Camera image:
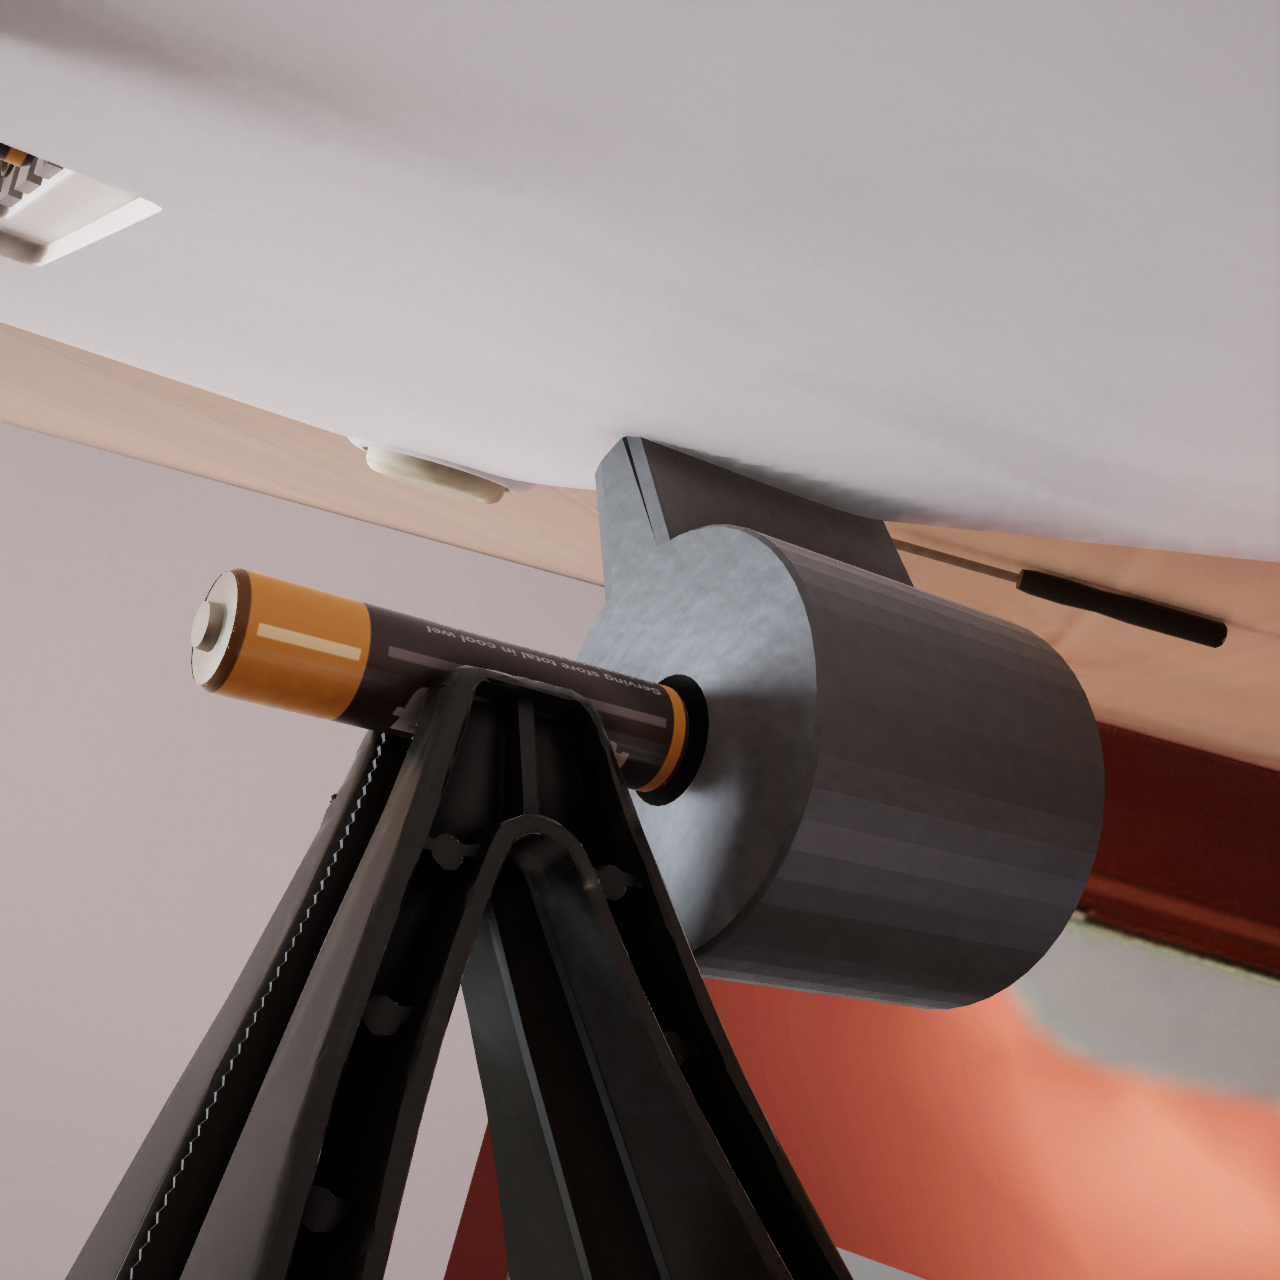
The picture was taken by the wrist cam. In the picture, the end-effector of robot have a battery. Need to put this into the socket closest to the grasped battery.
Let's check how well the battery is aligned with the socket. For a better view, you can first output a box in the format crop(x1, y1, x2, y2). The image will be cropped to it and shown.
crop(360, 450, 970, 1060)
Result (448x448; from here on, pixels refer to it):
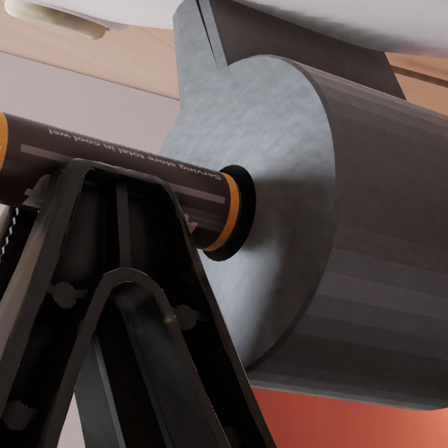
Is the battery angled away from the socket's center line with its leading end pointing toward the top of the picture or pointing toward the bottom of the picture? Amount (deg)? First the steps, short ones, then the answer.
Leading end at (220, 213)
20 mm back along its center line: (85, 179)
If it were straight, that would be at (85, 180)
The difference has a component of 0.9 px toward the top of the picture
At about 8.46 px/mm, that's 0.9 / 8.46 = 0.1 mm
Its back end leans asin(0.1 / 20) = 0° that way
Answer: 0°
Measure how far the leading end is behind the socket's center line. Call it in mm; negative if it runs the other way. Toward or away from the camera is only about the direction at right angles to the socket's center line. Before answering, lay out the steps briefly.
Leading end at (220, 213), socket at (225, 212)
Gap along the axis ≈ 2.9 mm
Pushed straight in, it lands at (238, 217)
Its miss has a component of 14.1 px toward the viewer
Scale that way ≈ 4.4 px/mm
Offset = 14.1 / 4.4 = 3.2 mm
Answer: -3.2
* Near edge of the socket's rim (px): (253, 219)
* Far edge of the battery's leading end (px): (199, 208)
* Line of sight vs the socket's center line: 55°
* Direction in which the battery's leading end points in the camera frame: [0.81, 0.24, 0.54]
